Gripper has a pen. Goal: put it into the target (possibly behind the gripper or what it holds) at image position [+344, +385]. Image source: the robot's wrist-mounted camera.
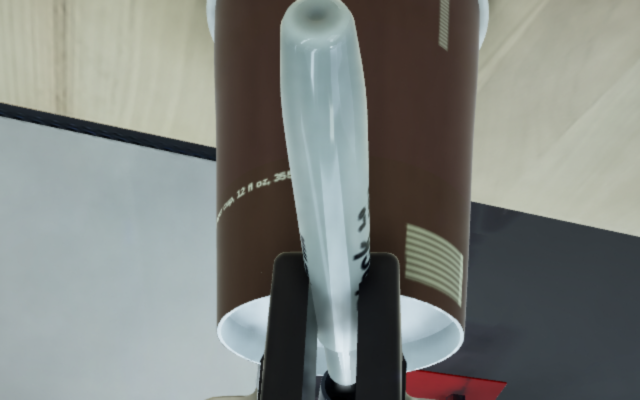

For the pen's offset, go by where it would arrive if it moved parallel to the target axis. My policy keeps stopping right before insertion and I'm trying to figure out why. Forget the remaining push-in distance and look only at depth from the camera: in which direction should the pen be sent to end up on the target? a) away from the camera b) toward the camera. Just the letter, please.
a

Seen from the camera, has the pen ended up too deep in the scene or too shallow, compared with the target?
Too shallow

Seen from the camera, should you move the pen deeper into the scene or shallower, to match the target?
Deeper

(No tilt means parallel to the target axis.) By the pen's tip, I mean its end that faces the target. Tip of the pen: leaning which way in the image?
Right

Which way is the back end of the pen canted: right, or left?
It's canted left.

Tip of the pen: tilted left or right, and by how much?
Right by 5°
